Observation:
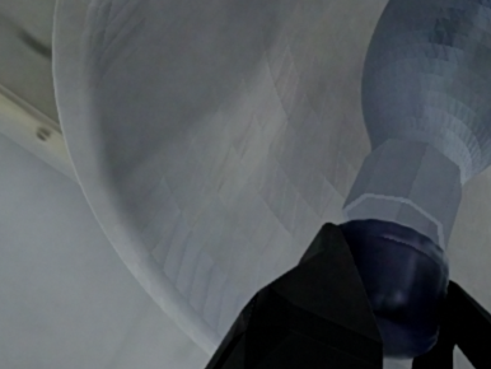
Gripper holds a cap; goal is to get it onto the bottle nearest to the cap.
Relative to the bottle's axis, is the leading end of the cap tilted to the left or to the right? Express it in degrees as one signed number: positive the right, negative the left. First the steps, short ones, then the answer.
Leading end at (388, 251)
10 mm back along its center line: (379, 283)
If it were straight, that would be at (376, 281)
The difference has a component of 3.4 px to the right
At about 3.89 px/mm, that's 3.4 / 3.89 = 0.9 mm
Its rear end leans asin(0.9 / 10) = 5° that way, so its leading end points to the left
Answer: -5

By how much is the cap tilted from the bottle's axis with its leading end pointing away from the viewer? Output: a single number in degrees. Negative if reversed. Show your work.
If it were straight, the cap would be seen about 56° from end-on
It's seen about 60° from end-on
Its rear end leans 60 - 56 = 4° away from the viewer, so its leading end points toward the viewer
Answer: -4

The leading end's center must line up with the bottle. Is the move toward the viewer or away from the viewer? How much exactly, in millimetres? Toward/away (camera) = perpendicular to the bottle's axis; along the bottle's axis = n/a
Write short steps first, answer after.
Leading end at (388, 251), bottle at (393, 230)
Gap along the axis ≈ 2.9 mm
Pushed straight on, it lands at (391, 242)
Its miss has a component of 11.9 px away from the viewer
Scale that way ≈ 2.19 px/mm
Offset = 11.9 / 2.19 = 5.4 mm
Answer: Toward, 5.4 mm
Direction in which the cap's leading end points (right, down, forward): [0.22, -0.75, 0.62]
